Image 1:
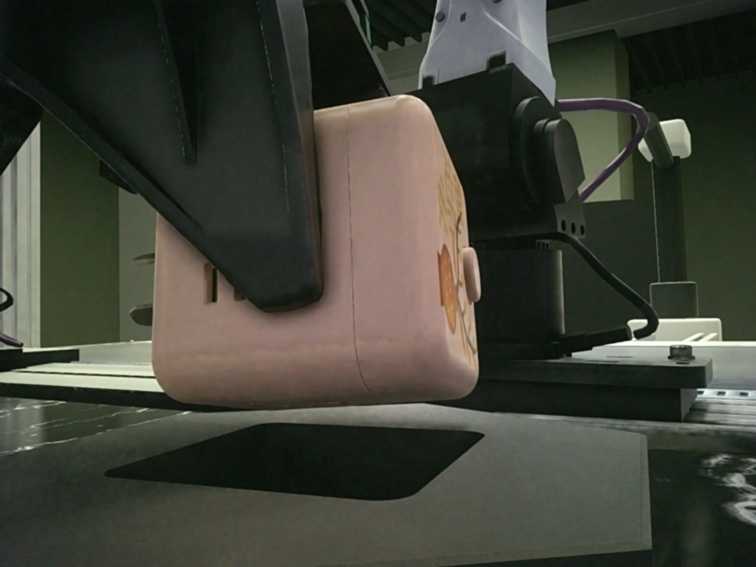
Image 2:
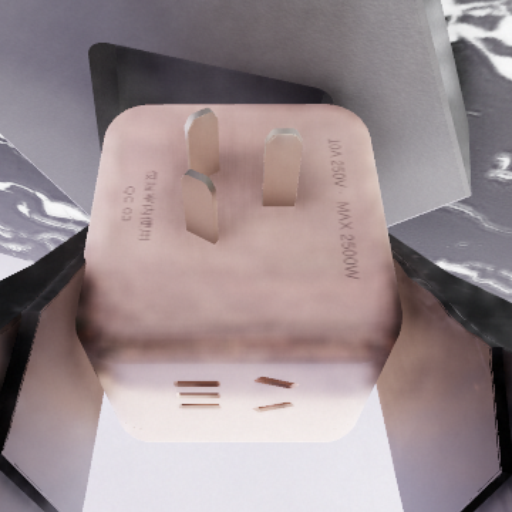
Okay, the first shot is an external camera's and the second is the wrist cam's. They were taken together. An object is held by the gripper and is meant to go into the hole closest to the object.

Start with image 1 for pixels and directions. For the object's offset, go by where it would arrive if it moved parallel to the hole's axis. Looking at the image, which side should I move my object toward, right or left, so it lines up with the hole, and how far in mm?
Left, 4 mm
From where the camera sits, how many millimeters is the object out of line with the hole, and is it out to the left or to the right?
4 mm, to the right
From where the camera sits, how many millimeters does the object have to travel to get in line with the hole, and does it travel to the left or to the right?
4 mm, to the left
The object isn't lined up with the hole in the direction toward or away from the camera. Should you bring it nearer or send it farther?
Nearer
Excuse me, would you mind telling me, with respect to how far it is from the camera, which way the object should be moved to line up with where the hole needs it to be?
Nearer the camera
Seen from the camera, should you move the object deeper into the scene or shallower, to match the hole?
Shallower
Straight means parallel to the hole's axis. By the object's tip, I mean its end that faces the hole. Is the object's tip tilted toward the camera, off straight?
Yes.
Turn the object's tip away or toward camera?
away
